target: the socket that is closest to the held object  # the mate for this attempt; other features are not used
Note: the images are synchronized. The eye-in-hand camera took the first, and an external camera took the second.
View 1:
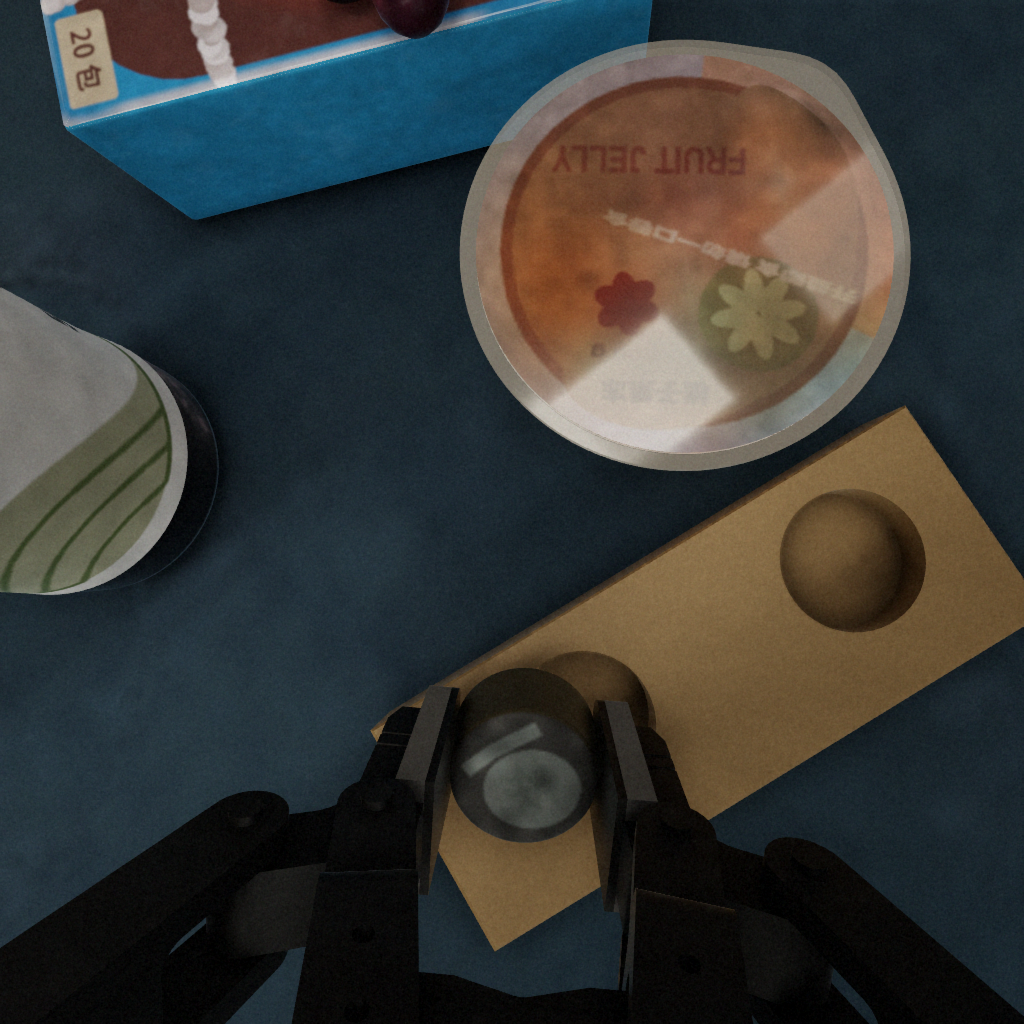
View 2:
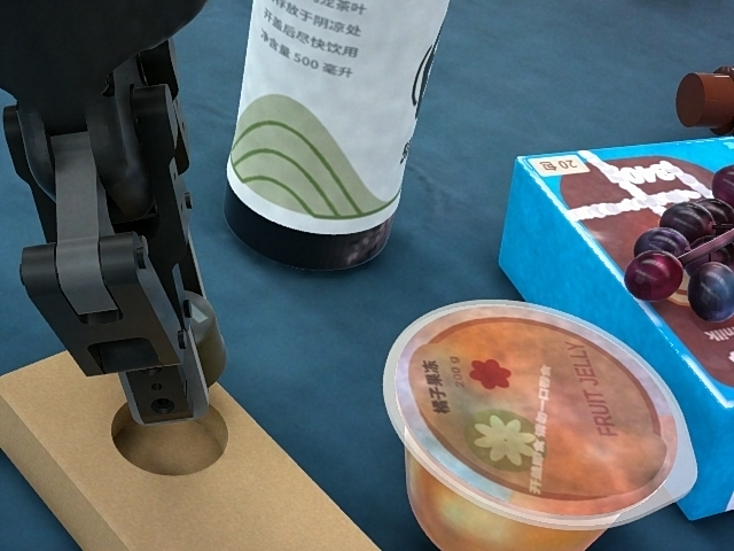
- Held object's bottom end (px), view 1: (524, 732)
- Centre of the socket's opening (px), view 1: (583, 724)
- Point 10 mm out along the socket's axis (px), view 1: (586, 734)
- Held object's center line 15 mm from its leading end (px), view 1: (523, 772)
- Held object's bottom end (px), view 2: (176, 364)
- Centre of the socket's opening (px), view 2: (170, 431)
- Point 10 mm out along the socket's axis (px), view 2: (173, 408)
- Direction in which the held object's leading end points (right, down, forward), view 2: [0.10, 0.74, 0.66]
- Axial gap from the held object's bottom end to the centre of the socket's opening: 14.5 mm
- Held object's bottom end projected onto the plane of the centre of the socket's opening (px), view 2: (171, 398)
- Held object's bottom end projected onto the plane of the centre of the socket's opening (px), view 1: (525, 717)
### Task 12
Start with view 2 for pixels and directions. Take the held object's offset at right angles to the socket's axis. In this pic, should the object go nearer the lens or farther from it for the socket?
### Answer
Nearer
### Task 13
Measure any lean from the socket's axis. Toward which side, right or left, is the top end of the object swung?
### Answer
left
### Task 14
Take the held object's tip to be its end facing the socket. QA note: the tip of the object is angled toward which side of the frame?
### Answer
Right
